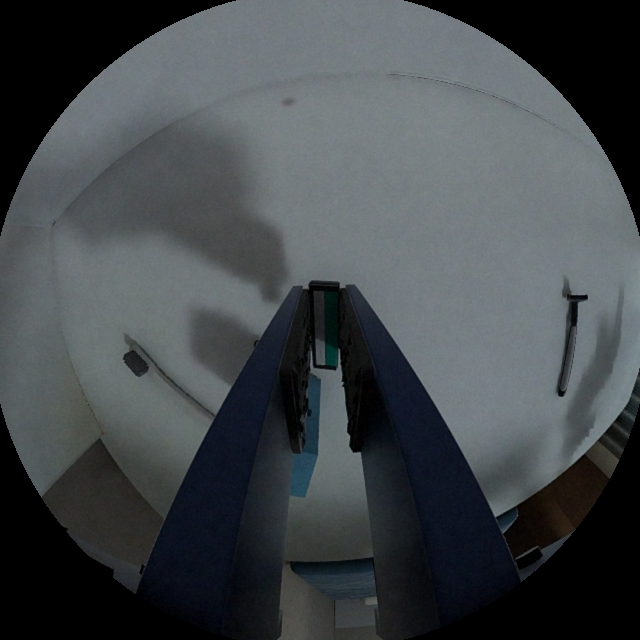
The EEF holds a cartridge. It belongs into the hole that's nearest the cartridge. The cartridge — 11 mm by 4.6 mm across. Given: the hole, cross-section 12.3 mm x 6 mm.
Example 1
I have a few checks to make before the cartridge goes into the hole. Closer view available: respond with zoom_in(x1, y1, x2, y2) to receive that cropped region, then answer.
zoom_in(230, 270, 410, 450)
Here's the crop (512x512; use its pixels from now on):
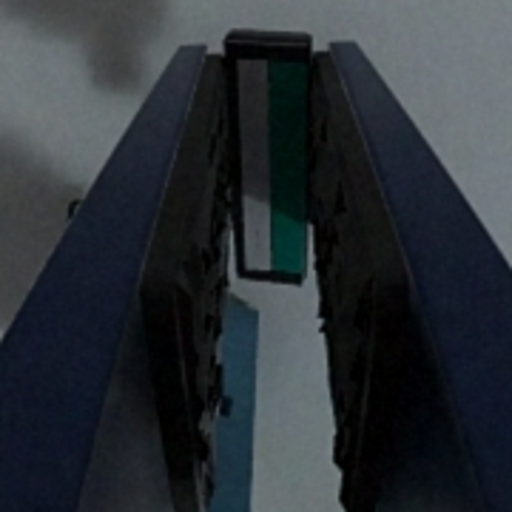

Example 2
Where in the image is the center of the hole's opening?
(196, 400)

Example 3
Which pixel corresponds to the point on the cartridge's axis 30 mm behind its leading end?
(268, 96)

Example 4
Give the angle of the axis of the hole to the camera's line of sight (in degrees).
53 deg

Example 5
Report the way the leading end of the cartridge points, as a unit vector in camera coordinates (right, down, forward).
[0.03, 0.87, 0.49]

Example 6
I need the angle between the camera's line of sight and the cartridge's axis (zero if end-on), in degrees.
49 deg

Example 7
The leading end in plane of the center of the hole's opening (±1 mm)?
No

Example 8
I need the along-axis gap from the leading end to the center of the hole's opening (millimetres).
24.4 mm

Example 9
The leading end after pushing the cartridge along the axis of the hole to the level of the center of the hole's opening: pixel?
(242, 401)

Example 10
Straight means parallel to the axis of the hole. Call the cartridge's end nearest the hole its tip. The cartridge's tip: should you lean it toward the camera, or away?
toward

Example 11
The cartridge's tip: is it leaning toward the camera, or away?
away

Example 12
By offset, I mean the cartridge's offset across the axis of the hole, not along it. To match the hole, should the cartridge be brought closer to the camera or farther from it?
Closer

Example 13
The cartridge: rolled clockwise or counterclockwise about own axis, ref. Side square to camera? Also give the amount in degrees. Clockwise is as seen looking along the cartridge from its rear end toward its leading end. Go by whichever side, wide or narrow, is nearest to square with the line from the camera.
Clockwise, 11 deg

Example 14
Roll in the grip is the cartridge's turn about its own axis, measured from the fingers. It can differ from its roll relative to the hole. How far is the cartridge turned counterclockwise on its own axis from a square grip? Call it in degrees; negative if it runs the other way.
-12
